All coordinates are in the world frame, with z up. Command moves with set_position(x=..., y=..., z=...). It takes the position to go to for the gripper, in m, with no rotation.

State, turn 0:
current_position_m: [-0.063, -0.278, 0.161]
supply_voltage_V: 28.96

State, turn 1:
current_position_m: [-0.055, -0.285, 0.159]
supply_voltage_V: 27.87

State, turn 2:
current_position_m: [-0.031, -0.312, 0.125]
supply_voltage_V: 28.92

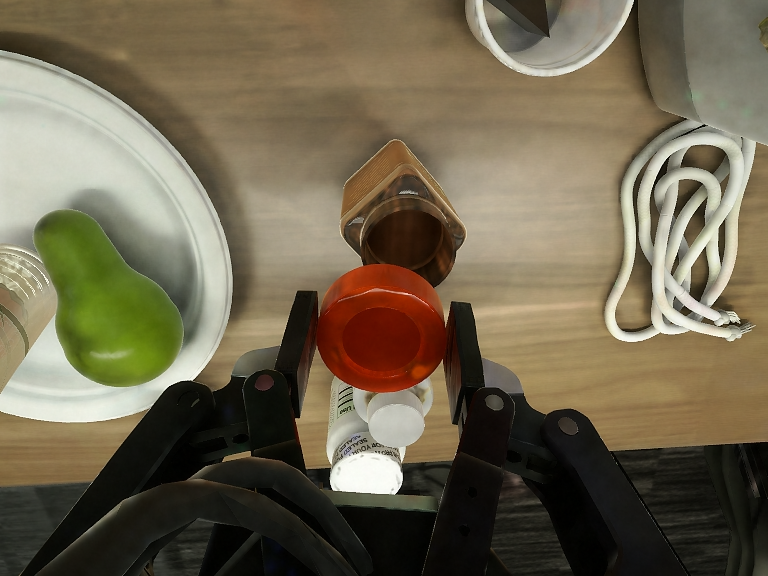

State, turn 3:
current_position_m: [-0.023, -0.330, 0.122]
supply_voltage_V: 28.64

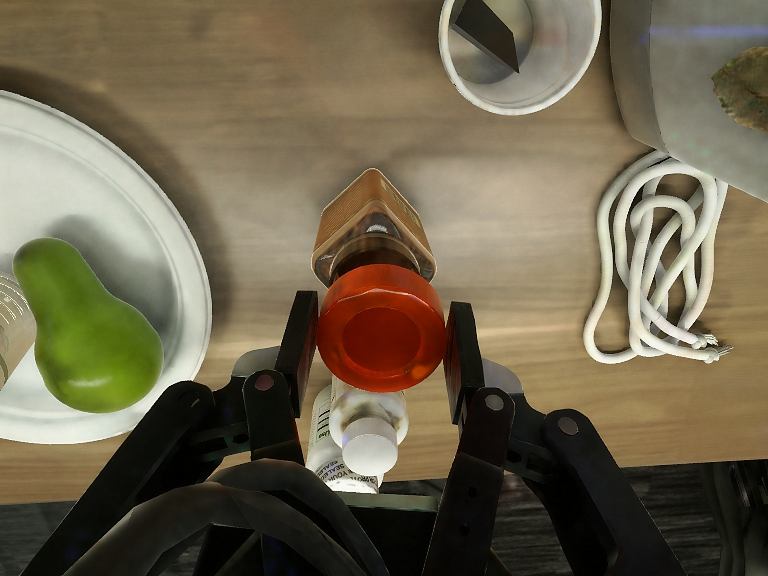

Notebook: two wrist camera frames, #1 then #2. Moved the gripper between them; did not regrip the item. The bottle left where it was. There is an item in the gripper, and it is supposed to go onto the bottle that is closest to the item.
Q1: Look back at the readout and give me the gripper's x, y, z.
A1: [-0.023, -0.330, 0.122]
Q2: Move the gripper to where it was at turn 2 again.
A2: set_position(x=-0.031, y=-0.312, z=0.125)
